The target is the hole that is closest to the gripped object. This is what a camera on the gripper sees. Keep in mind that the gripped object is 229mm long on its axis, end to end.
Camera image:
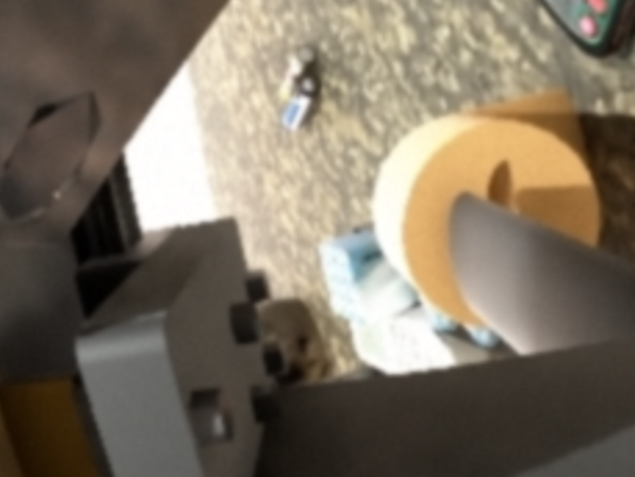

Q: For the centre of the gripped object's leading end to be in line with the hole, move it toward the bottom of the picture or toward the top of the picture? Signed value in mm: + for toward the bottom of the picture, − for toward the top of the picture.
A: -7.2

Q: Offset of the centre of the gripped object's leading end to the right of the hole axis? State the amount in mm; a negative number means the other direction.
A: -14.6

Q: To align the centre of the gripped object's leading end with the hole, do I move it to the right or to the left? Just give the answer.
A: Right

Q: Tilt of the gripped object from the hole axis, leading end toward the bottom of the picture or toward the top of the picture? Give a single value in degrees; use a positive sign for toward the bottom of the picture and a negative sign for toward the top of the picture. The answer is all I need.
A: 0

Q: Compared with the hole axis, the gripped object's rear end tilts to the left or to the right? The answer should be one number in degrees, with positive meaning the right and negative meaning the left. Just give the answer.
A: -1
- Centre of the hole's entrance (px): (504, 227)
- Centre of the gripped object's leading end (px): (464, 258)
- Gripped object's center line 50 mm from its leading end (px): (521, 301)
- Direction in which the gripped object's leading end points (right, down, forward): [-0.20, -0.02, 0.98]
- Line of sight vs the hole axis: 22°
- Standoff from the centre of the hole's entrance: 7.2 mm
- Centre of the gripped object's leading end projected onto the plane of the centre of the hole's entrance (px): (457, 253)
